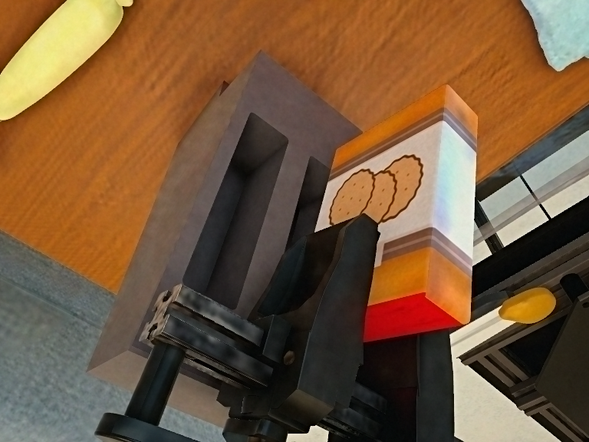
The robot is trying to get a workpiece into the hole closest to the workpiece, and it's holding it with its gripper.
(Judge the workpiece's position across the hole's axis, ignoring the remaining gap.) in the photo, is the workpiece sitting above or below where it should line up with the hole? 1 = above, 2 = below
2

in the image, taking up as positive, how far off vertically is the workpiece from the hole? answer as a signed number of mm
-3 mm

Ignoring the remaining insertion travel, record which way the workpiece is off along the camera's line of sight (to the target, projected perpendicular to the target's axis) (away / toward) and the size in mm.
Away, 2 mm

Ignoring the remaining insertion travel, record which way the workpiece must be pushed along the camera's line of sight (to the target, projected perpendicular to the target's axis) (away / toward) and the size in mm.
Toward, 2 mm

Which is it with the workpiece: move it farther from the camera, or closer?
Move it closer to the camera, 2 mm.

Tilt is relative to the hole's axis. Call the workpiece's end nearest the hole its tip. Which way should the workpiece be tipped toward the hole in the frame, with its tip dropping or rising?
dropping
